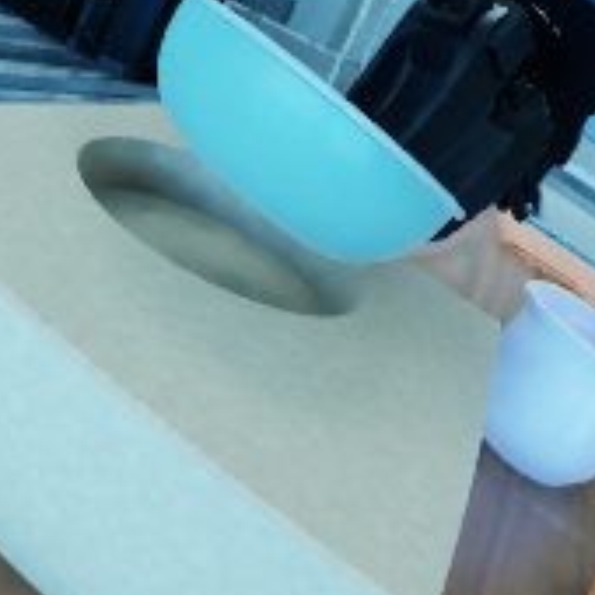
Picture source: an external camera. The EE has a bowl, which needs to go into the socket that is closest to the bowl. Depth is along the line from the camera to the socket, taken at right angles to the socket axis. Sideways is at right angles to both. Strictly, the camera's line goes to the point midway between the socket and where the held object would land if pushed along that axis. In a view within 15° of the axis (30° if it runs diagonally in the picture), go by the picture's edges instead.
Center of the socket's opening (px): (227, 215)
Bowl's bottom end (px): (252, 188)
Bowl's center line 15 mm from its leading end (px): (299, 130)
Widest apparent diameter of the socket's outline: 323 px
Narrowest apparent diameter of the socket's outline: 110 px
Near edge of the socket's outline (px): (194, 274)
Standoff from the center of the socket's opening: 9 mm
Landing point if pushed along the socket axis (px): (233, 224)
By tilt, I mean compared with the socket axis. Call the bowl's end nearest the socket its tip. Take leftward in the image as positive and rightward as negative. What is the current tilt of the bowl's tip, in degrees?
12°
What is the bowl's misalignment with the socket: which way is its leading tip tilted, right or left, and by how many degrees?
Left, 12 degrees
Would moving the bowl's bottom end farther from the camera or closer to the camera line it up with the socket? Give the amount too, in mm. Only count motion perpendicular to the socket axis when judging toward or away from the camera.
Can't tell exactly from this view: probably between 1 mm farther and 11 mm farther. A closer look or another angle would help.
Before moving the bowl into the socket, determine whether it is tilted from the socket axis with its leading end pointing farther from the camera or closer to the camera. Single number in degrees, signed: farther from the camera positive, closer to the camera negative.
-8
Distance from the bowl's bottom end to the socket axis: 4 mm
